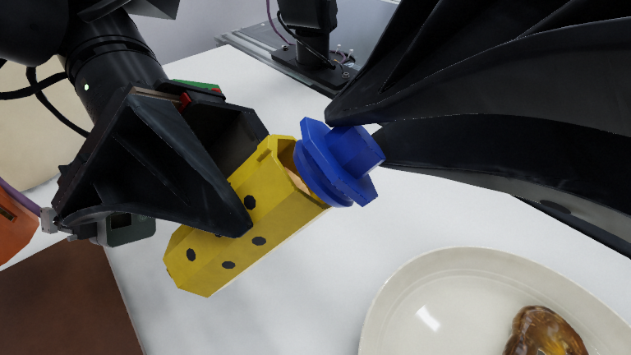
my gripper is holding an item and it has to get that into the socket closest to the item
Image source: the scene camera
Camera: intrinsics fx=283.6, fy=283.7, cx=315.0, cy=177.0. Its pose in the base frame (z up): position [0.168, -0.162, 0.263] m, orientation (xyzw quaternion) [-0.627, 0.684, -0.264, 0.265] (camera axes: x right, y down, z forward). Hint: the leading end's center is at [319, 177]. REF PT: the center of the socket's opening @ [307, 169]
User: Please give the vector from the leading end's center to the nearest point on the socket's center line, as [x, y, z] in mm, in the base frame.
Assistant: [12.8, 0.3, -1.5]

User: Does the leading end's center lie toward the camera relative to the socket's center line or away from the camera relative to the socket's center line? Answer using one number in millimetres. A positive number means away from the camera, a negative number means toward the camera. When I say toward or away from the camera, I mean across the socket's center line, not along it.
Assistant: -10.9

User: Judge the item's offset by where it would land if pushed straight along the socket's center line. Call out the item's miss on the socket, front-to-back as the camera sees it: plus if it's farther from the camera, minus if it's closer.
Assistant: -10.9 mm

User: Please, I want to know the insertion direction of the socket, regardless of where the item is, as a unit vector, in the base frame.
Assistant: [-0.10, 0.74, -0.67]

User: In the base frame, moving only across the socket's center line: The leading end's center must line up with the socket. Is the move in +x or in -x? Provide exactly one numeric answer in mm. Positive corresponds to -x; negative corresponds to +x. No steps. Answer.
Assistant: -12.8

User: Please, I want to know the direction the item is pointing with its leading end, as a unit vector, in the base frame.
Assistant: [-0.13, 0.75, -0.65]

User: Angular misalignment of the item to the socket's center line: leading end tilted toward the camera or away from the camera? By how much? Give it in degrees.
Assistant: 2° toward

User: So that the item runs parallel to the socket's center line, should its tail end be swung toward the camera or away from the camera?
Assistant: toward
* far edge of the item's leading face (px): [327, 169]
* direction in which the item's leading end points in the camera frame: [-0.72, 0.60, 0.36]
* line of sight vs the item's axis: 70°
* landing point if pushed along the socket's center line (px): [309, 185]
